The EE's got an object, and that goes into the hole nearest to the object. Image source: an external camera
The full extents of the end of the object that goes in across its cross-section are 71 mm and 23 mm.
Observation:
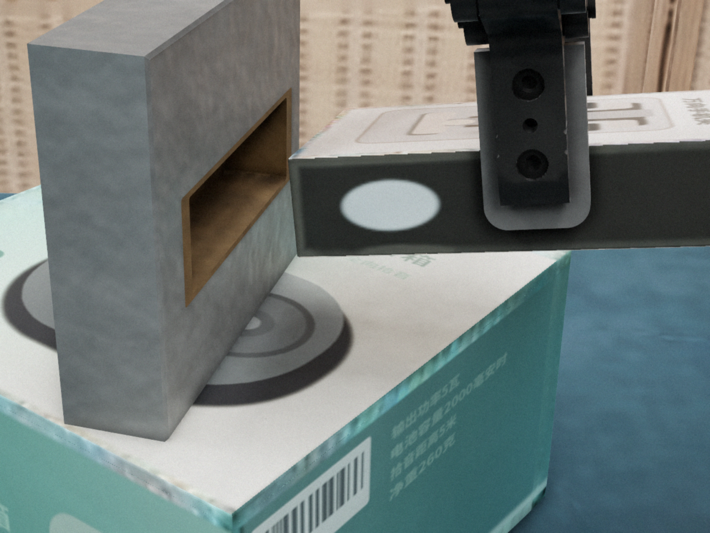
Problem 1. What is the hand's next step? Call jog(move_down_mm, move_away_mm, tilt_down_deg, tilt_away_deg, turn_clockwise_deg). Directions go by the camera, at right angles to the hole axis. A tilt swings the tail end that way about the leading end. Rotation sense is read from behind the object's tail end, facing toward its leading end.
jog(5.4, -0.5, 10, -2, -10)
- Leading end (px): (323, 175)
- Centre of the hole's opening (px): (243, 187)
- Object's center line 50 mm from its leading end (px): (524, 166)
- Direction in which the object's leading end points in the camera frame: [-0.98, 0.03, 0.19]
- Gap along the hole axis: 20.1 mm
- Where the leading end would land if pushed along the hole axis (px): (246, 166)
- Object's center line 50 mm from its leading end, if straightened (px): (522, 200)
